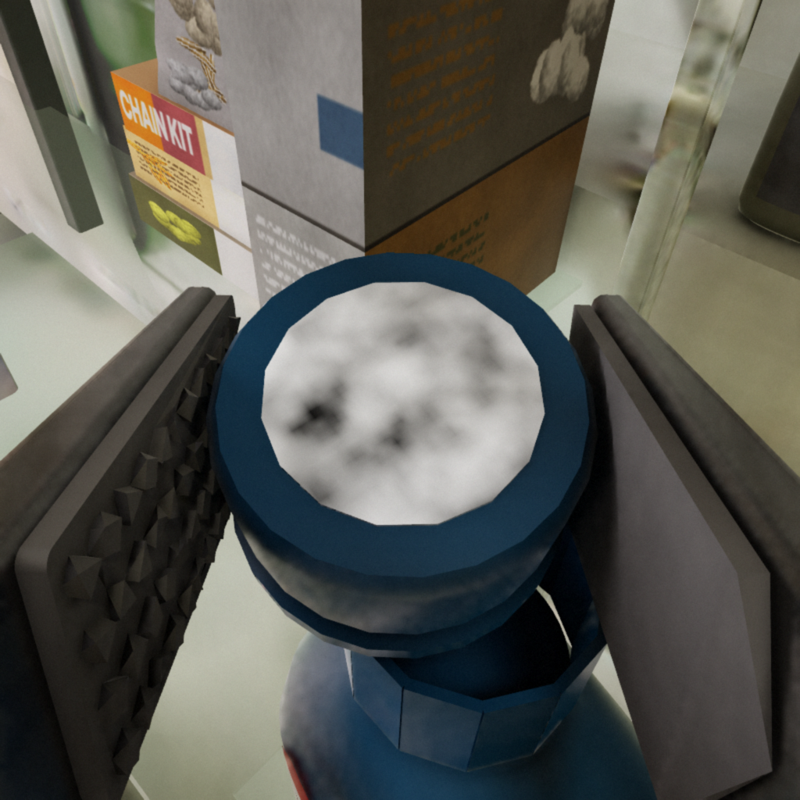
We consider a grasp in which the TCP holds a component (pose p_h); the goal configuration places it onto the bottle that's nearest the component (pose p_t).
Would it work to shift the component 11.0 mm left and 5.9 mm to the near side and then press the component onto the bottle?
No. That move goes the wrong way. Tilt the component's upper end 15° to the far side, pivoting on its leading end. Move the component 11.0 mm right and 5.9 mm to the near side. Then push it straight on.
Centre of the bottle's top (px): [475, 570]
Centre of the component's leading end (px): [399, 489]
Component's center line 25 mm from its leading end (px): [402, 392]
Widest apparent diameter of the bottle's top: 279 px
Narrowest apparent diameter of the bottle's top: 241 px
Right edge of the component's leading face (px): [561, 510]
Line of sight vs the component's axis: 22°
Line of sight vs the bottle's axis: 31°
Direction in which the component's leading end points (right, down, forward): [-0.01, 0.50, 0.87]
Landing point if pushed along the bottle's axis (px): [398, 522]
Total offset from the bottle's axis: 12.5 mm
